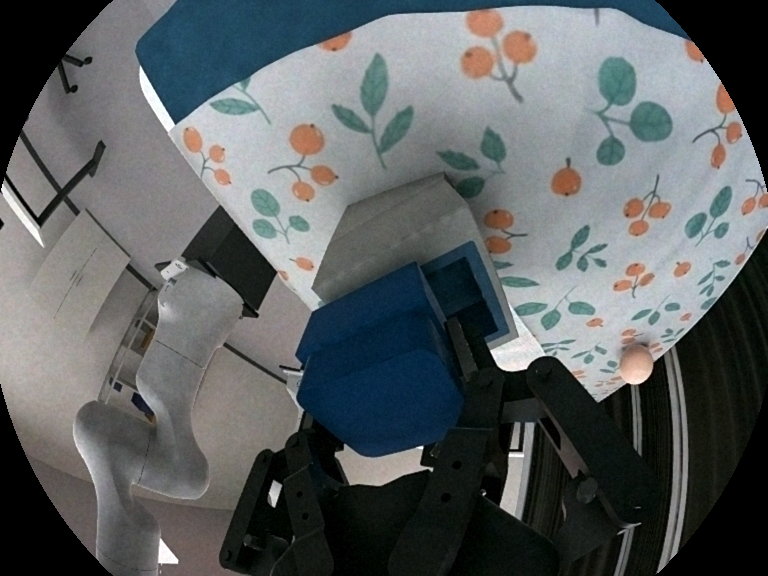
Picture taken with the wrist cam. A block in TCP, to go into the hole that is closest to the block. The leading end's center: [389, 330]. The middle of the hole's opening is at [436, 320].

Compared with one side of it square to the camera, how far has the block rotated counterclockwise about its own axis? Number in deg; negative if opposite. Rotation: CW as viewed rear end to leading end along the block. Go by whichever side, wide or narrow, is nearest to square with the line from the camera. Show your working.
Across its leading end, its midline runs from [342, 350] to [440, 307]
Square to the camera, that would run from [333, 331] to [444, 328]
So it's rolled about 27° counterclockwise
So: +27
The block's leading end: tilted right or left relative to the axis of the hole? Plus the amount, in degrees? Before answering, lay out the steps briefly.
Leading end at [389, 330]
50 mm back along its center line: [390, 400]
If it were straight, that would be at [390, 408]
The difference has a component of 1.7 px right
At about 2.34 px/mm, that's 1.7 / 2.34 = 0.7 mm
Its rear end leans asin(0.7 / 50) = 1° that way, so its leading end points left
So: 1° left
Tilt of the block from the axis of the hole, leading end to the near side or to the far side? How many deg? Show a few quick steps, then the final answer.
Leading end at [389, 330]
50 mm back along its center line: [390, 400]
If it were straight, that would be at [390, 408]
The difference has a component of 7.2 px to the near side
At about 1.2 px/mm, that's 7.2 / 1.2 = 6.0 mm
Its rear end leans asin(6.0 / 50) = 7° that way, so its leading end points to the far side
So: 7° to the far side
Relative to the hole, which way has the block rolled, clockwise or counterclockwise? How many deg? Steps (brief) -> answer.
Across its leading end, its midline runs from [342, 350] to [440, 307]
Matched to the hole, that would run from [343, 351] to [439, 305]
So it's rolled about 3° clockwise
So: 3° clockwise
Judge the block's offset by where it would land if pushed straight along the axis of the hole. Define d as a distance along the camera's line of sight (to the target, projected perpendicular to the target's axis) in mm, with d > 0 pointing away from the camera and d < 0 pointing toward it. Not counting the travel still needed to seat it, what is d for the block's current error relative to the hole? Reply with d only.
-7.0
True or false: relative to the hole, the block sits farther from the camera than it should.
False
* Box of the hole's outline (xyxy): [362, 255, 498, 366]
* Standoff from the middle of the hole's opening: 10.8 mm
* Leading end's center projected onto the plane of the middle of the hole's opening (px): [388, 318]
